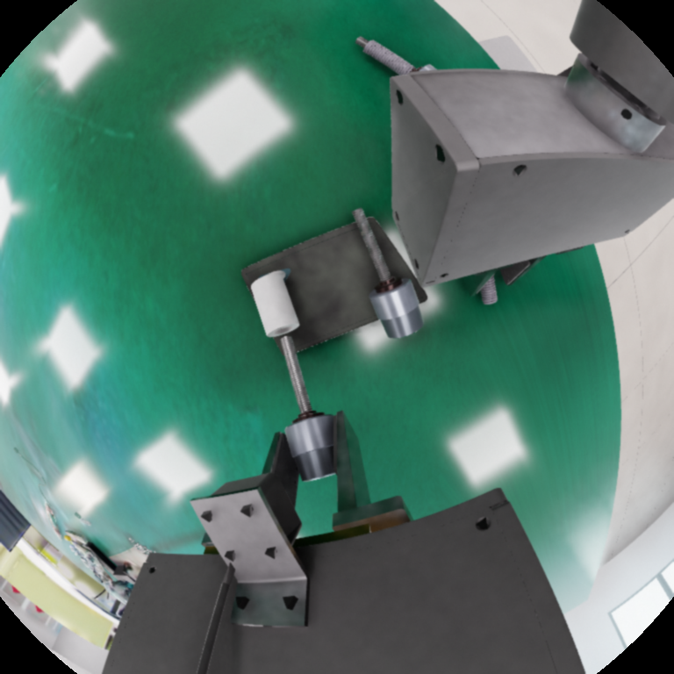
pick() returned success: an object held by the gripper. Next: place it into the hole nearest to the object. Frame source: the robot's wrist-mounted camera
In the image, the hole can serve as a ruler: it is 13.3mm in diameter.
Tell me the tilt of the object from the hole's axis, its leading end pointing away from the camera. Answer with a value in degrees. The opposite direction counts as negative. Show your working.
If it were straight, the object would be seen about 79° from end-on
It's seen about 65° from end-on
Its rear end leans 79 - 65 = 14° towards the camera, so its leading end points away from the camera
=> 14
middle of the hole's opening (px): (283, 330)
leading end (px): (286, 338)
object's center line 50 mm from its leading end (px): (305, 409)
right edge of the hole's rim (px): (292, 327)
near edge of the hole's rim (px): (282, 328)
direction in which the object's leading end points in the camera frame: [-0.30, -0.87, 0.39]
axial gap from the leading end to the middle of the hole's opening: 6.1 mm
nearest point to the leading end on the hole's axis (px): (286, 338)
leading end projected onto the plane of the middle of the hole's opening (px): (283, 330)
